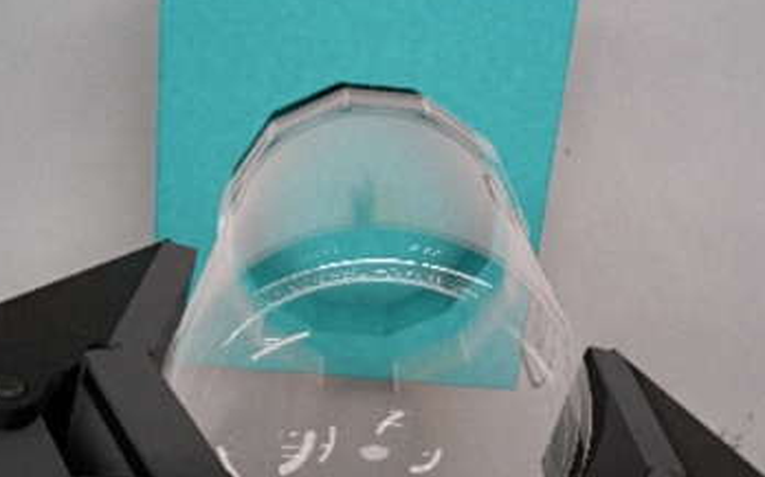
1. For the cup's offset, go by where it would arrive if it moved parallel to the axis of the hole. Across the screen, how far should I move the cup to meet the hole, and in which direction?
2.2 mm to the left

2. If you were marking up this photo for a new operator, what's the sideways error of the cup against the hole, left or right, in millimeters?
Right, 2.2 mm

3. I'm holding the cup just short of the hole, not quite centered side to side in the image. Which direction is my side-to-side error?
Rightward.

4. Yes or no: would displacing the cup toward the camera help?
No

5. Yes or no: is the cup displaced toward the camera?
Yes
